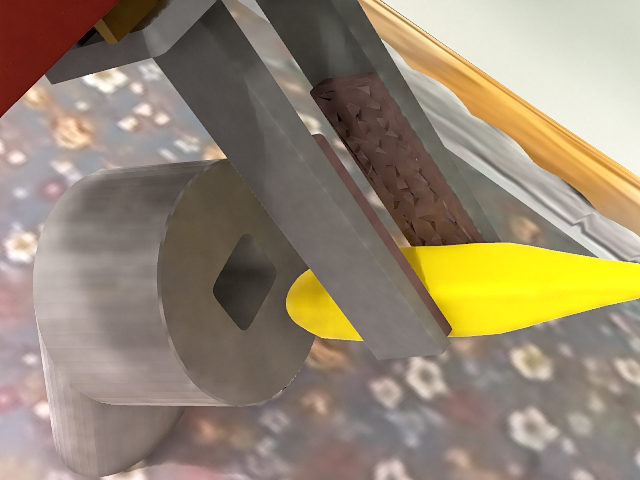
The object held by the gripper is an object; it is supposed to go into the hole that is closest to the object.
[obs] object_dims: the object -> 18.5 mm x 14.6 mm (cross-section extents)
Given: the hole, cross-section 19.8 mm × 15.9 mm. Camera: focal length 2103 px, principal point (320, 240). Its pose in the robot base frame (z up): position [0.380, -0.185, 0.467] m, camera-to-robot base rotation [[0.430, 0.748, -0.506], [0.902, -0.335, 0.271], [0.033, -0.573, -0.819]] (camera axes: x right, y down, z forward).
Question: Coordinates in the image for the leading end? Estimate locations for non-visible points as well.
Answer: (305, 298)
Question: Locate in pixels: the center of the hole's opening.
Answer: (245, 281)
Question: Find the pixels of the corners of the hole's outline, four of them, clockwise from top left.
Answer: (245, 228), (279, 272), (244, 335), (209, 291)
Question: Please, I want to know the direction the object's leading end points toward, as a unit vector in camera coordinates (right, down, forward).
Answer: [-0.71, 0.05, 0.71]
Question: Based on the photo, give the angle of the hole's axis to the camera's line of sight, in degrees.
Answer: 48°
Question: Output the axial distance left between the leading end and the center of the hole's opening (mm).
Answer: 15.8 mm
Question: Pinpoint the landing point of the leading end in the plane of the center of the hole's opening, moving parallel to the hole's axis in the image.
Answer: (254, 299)
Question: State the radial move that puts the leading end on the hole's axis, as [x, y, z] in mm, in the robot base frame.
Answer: [-3.0, -0.9, 4.2]
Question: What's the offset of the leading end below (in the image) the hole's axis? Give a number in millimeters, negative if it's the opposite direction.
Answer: 4.4
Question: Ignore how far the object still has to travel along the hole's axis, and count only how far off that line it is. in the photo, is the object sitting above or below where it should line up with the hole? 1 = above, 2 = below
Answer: 2
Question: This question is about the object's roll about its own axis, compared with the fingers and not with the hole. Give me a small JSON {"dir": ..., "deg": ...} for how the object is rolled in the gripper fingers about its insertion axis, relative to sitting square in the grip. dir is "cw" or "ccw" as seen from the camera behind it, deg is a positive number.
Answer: {"dir": "ccw", "deg": 3}
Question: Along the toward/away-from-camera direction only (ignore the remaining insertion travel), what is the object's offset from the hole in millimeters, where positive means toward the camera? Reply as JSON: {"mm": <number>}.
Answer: {"mm": -2.9}
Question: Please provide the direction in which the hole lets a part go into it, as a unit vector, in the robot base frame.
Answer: [-0.62, -0.54, -0.57]
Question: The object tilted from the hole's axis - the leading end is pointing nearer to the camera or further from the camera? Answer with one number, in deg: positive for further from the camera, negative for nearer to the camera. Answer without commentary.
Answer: 5
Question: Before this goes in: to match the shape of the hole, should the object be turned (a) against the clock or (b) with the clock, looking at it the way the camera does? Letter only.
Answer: a
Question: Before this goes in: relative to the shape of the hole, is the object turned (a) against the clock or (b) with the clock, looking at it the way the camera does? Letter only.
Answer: b
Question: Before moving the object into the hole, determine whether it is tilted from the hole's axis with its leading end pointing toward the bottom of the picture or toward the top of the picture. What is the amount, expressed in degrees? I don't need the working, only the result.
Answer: down, 1°
